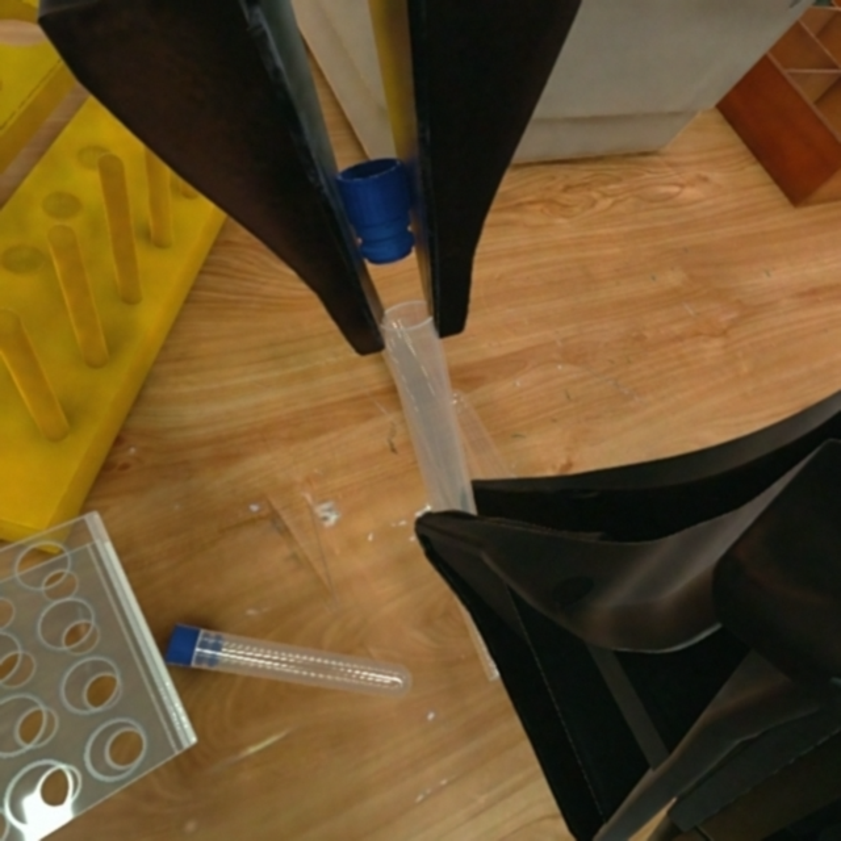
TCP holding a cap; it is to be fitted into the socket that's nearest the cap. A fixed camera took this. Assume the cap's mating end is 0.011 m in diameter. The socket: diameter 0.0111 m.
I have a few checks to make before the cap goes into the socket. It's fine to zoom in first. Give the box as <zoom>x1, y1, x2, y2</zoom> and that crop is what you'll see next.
<zoom>260, 80, 540, 360</zoom>
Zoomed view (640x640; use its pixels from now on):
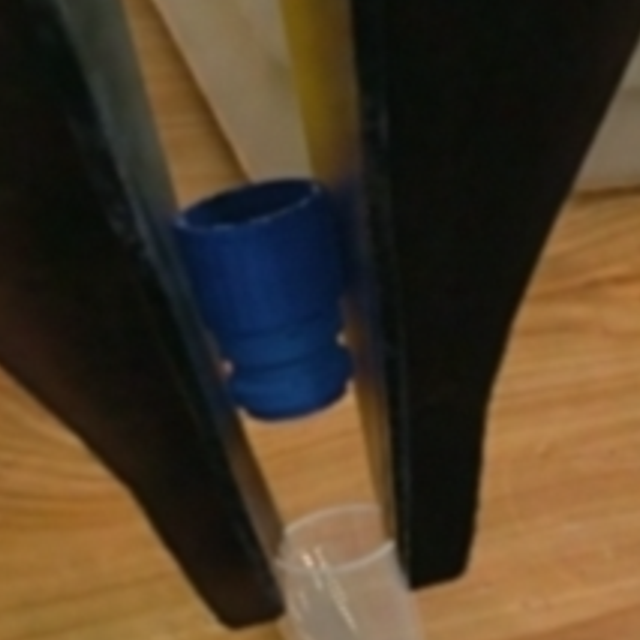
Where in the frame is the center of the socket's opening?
(335, 537)
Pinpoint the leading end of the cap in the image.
(296, 399)
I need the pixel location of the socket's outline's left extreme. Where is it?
(274, 552)
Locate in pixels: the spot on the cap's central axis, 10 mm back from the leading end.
(268, 286)
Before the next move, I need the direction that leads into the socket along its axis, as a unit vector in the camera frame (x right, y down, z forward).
[0.20, 0.78, 0.59]
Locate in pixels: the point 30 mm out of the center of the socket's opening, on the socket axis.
(254, 198)
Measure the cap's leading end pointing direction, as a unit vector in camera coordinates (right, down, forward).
[0.20, 0.78, 0.59]
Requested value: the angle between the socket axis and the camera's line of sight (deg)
64
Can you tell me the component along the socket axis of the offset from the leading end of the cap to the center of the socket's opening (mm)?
12
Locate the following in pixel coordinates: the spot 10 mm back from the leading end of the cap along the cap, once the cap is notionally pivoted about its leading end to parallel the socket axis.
(268, 286)
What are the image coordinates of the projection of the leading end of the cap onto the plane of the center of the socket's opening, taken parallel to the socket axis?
(327, 526)
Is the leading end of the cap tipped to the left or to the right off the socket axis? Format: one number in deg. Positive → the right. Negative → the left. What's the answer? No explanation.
0
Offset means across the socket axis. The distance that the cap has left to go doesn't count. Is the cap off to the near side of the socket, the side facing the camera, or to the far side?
far
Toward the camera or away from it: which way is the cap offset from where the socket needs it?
Away
